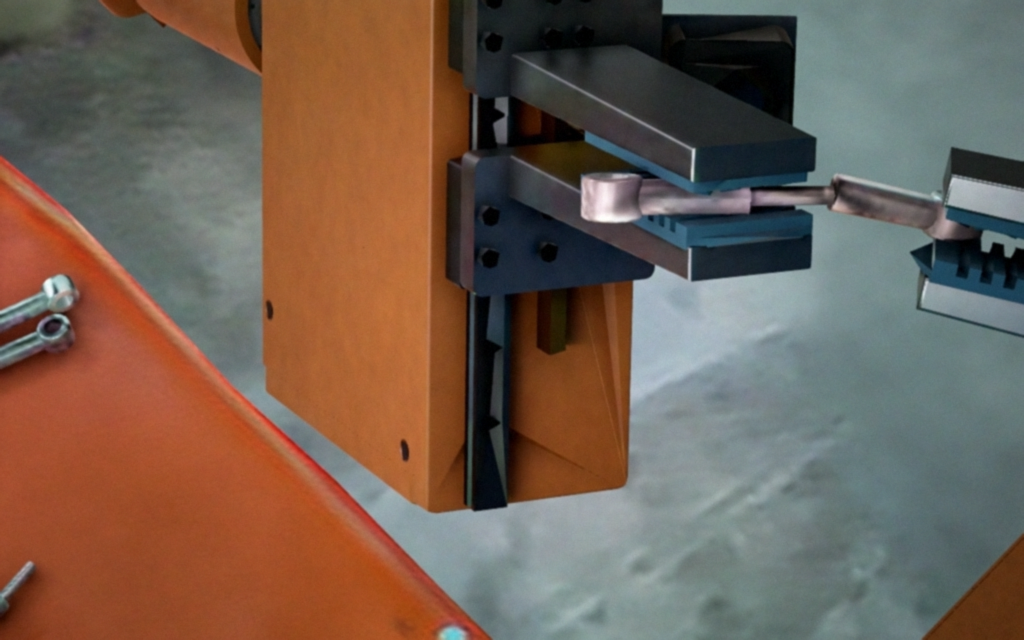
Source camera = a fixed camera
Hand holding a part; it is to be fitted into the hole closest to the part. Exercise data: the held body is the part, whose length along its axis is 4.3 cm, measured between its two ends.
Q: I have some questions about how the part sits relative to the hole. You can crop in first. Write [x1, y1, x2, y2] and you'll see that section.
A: [680, 70, 900, 290]
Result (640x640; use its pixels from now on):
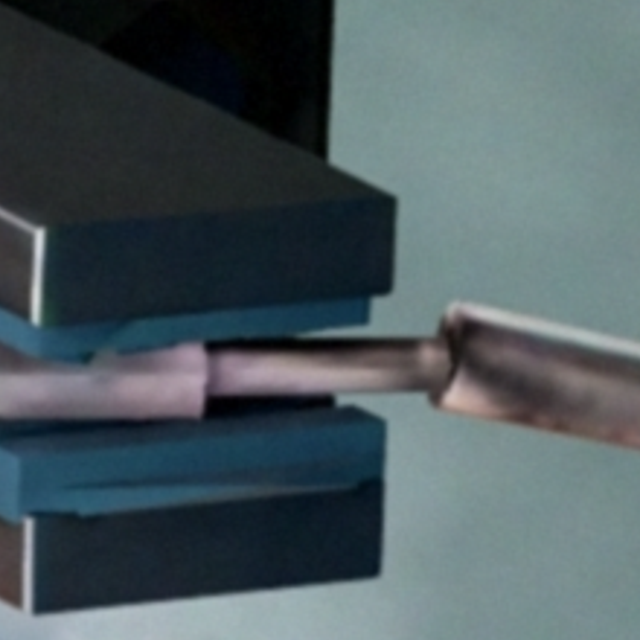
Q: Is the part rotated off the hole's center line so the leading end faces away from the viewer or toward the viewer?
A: toward
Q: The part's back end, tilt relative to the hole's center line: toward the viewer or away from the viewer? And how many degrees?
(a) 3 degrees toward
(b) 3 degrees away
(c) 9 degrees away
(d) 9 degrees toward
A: b
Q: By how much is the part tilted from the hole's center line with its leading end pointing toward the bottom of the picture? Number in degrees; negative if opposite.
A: -11
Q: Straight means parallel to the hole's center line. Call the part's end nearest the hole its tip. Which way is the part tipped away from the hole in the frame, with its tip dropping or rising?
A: rising
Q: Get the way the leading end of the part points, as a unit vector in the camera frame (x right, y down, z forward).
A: [1.00, -0.01, 0.08]
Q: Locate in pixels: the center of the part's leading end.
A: (449, 364)
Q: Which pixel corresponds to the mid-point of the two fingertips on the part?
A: (206, 401)
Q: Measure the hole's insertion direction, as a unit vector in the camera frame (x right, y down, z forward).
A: [0.97, 0.17, 0.14]
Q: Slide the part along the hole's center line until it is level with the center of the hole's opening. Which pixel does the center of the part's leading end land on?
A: (460, 366)
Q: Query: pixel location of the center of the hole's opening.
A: (447, 354)
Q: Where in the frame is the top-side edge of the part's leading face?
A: (449, 336)
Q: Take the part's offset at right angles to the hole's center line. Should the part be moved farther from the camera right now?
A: Yes
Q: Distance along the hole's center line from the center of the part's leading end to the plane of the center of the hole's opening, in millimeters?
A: 1 mm
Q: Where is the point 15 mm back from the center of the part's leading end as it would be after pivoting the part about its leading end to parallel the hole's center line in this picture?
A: (200, 318)
